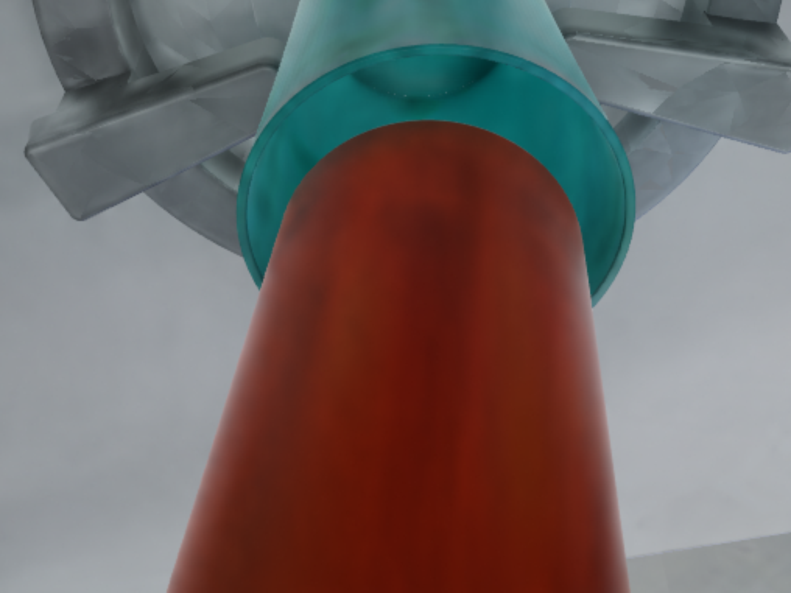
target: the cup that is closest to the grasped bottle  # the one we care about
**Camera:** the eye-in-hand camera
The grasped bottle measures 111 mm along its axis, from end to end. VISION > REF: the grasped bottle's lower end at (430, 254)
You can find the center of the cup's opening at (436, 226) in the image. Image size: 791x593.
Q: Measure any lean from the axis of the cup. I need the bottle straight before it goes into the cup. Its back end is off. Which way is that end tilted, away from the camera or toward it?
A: Toward the camera.
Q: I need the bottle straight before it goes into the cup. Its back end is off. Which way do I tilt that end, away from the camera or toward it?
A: Away from the camera.
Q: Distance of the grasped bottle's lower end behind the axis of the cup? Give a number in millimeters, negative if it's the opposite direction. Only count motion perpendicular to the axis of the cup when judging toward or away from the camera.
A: 0.6
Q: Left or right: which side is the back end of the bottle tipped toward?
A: Left
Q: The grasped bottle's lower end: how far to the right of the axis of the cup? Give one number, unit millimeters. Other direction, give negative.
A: -1.0
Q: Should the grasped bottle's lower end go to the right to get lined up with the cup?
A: Yes
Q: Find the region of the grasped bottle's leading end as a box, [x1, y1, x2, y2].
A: [281, 115, 582, 378]
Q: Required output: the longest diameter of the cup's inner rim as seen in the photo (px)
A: 380
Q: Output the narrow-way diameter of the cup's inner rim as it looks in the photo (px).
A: 307
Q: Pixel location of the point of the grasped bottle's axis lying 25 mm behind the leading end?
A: (420, 378)
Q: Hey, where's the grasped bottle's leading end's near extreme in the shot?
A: (422, 114)
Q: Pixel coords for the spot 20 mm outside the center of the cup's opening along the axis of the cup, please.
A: (444, 335)
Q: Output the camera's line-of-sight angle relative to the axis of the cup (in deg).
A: 35.6
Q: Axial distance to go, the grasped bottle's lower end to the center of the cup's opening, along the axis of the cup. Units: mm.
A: 4.8 mm
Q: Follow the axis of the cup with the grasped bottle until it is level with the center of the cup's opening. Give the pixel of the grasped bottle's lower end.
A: (429, 231)
